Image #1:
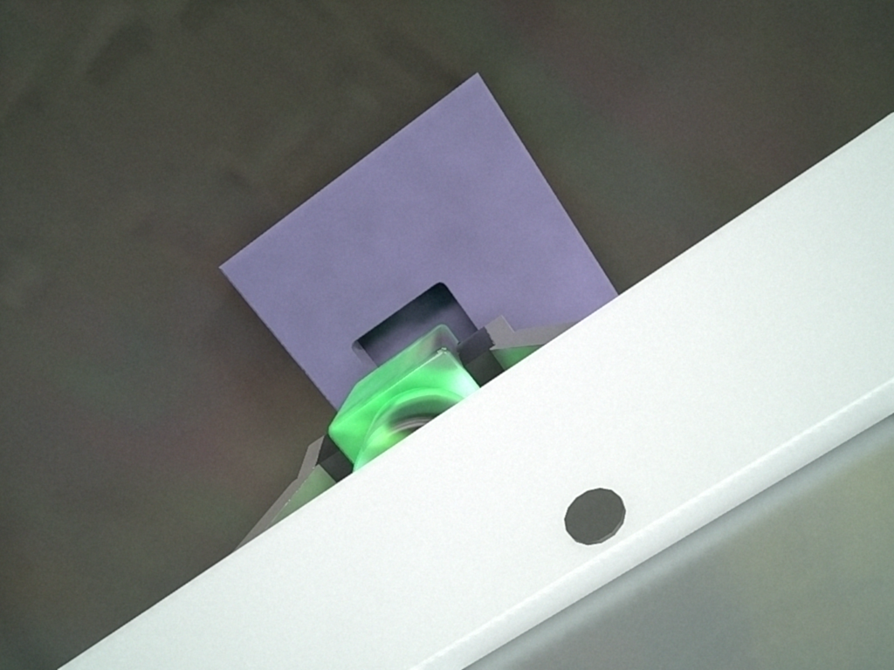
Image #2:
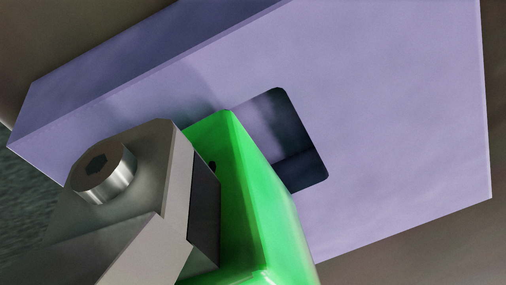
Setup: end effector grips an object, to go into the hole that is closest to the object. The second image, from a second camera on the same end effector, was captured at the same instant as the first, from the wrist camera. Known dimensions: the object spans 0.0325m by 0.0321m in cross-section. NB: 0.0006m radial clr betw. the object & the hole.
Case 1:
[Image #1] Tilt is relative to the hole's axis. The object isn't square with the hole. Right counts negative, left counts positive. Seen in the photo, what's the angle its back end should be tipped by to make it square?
-3°

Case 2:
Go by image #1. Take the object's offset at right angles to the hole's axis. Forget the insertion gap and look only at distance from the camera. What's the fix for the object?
Move it toward the camera.

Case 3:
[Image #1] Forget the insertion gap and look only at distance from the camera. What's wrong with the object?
Too far from the camera.

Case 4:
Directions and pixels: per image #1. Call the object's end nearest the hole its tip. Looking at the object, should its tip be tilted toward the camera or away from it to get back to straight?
toward

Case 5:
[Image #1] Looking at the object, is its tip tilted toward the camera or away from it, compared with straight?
away

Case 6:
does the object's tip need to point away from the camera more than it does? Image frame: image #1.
no
